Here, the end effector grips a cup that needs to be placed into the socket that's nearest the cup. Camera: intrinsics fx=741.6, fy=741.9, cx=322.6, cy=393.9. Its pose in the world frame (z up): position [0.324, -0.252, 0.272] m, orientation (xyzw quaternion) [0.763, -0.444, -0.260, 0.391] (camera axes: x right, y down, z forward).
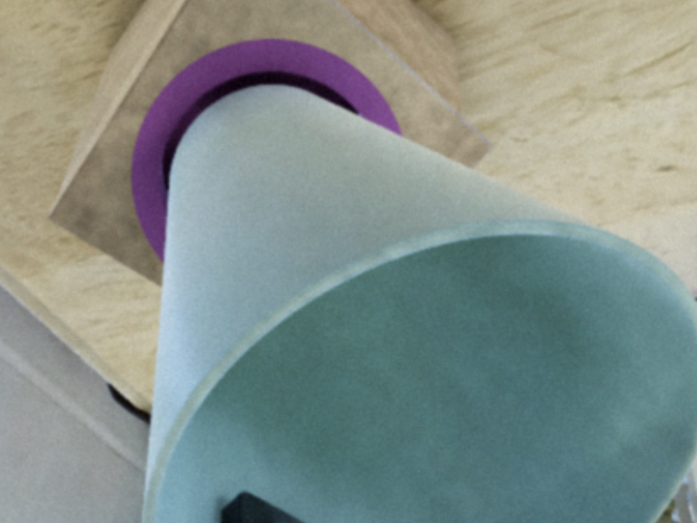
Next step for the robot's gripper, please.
Tilt the cup's rear end 6.8 degrees to the left and 3.2 degrees toward the viewer, pivoting on its leading end. Move the cup 3.1 mm away from the viewer. Then push it straight in.

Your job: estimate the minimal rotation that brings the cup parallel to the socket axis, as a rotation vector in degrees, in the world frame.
[-7, -2, 3]

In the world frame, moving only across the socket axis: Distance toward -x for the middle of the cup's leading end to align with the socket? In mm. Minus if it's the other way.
1.7

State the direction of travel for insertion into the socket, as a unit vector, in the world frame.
[-0.39, 0.00, -0.92]

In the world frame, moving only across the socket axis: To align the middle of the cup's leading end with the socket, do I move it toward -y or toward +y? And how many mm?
-y, 2.8 mm
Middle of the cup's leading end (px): (268, 186)
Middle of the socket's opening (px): (273, 189)
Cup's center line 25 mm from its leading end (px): (288, 221)
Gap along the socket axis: 5.2 mm
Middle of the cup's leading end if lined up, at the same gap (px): (274, 195)
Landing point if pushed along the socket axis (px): (267, 180)
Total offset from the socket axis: 3.3 mm
